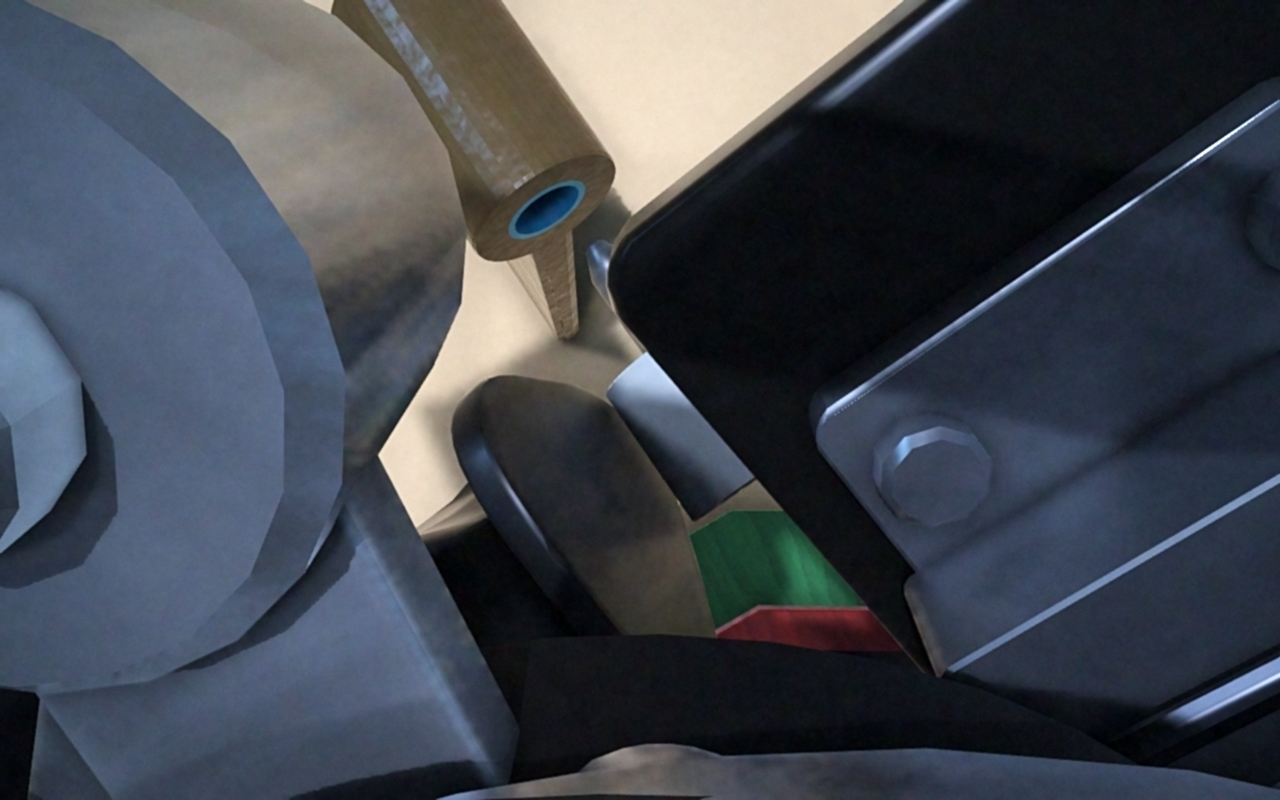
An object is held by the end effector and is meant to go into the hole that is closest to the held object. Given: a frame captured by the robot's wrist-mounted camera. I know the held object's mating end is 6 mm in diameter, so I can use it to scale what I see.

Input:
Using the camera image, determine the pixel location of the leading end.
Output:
(593, 244)
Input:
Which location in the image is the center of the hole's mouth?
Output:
(547, 210)
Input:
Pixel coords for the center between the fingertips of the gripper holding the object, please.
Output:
(693, 377)
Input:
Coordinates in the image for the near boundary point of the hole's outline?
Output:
(538, 197)
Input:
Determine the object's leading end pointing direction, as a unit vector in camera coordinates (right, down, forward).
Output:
[-0.56, -0.81, 0.14]
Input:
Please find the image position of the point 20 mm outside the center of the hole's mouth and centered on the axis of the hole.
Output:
(630, 333)
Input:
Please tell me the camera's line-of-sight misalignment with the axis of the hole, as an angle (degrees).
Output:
67
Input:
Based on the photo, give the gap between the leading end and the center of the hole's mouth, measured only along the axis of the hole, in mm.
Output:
6.2
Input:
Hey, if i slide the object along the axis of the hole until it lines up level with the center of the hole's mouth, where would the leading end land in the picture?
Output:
(569, 208)
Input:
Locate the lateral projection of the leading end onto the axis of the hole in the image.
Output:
(572, 247)
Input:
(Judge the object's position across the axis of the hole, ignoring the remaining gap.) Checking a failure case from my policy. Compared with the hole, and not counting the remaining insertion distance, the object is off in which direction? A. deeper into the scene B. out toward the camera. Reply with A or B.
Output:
A
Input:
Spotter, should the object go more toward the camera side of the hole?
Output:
Yes
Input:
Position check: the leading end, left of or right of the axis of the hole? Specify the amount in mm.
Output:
2.5 mm right
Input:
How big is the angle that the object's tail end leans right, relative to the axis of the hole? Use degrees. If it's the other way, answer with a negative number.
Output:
1
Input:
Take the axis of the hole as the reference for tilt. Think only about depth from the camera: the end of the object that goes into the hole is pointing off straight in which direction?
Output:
Toward the camera
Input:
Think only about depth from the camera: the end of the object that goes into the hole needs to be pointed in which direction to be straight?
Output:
Away from the camera
